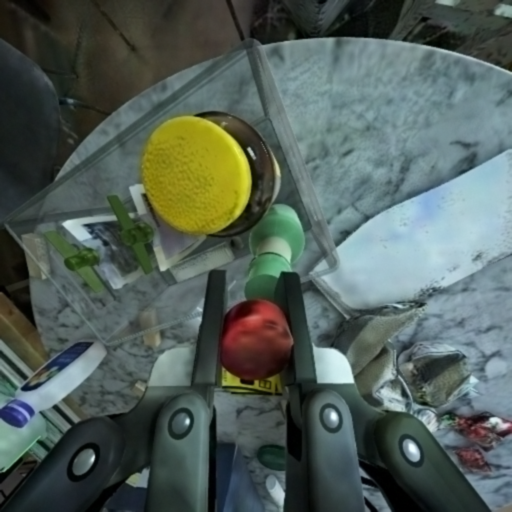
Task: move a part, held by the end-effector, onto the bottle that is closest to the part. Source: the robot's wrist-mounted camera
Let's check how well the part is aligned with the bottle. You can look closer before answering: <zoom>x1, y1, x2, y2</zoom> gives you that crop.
<zoom>190, 220, 350, 380</zoom>
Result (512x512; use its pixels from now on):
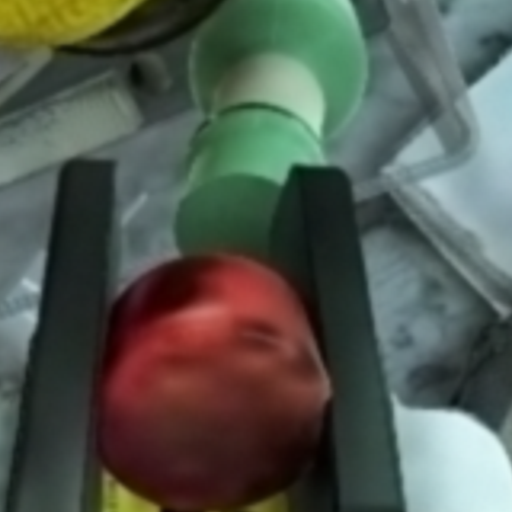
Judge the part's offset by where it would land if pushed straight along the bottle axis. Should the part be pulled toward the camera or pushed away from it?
pushed
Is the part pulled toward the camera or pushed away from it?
pulled
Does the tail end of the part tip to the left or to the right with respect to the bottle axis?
right
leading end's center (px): x=206, y=340
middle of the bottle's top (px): x=243, y=237
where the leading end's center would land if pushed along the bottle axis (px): x=230, y=228
